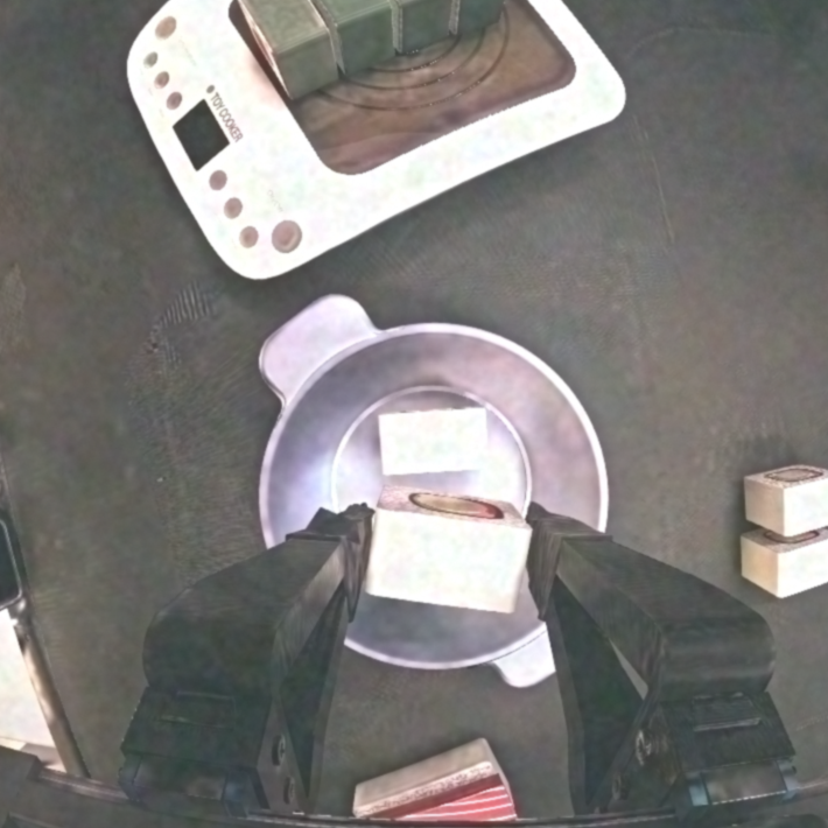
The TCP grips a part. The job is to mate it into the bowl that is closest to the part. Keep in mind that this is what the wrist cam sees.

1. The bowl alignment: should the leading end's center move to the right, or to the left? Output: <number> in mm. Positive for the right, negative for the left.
-0.3
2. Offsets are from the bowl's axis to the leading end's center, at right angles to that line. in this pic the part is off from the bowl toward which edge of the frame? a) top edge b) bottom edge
b
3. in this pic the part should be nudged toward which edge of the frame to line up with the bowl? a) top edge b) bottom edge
a
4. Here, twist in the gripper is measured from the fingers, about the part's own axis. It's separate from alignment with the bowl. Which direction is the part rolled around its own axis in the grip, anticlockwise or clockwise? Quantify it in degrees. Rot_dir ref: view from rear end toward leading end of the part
clockwise, 7 deg
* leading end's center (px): [442, 527]
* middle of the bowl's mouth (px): [437, 506]
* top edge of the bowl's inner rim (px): [438, 331]
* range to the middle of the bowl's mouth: 19.0 cm
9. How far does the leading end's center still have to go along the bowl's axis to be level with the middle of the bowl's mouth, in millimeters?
Unclear from nearly end-on: probably 14 to 34 mm. A side view would help.
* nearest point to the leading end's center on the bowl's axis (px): [441, 520]
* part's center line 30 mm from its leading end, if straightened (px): [449, 555]
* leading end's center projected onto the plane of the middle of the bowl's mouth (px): [438, 513]
